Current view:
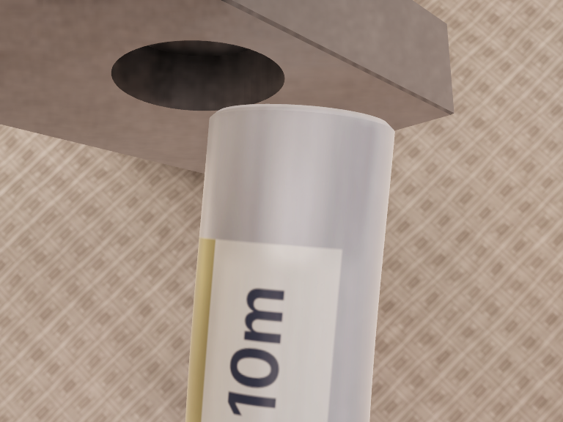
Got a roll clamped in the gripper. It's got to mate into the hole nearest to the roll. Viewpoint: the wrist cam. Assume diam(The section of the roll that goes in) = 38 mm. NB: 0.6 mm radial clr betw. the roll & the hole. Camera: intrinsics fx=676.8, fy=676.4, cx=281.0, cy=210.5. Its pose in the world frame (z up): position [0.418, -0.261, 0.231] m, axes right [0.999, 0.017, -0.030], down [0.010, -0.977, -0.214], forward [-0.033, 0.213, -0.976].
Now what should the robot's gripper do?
Swing the roll's back end 5 degrees to the right and 11 degrees toward the viewer, pivoting on its leading end. Move the roll 0.0221 m to the left and 0.0142 m away from the viewer. Then push it straight in.
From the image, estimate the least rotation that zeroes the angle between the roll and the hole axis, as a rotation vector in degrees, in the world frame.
[-10, 0, 6]
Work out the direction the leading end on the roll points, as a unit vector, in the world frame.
[0.07, 0.98, 0.18]
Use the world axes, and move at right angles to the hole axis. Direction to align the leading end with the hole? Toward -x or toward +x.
-x
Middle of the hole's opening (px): [199, 79]
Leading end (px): [302, 120]
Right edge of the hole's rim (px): [285, 79]
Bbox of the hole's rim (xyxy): [111, 40, 284, 110]
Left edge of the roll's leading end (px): [209, 112]
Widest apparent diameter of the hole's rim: 173 px
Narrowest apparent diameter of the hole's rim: 70 px
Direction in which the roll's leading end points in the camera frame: [0.08, -1.00, 0.03]
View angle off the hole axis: 67 degrees
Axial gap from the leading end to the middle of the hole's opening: 0.0151 m
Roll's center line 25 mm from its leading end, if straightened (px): [306, 240]
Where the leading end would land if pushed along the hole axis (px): [300, 52]
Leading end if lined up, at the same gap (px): [199, 143]
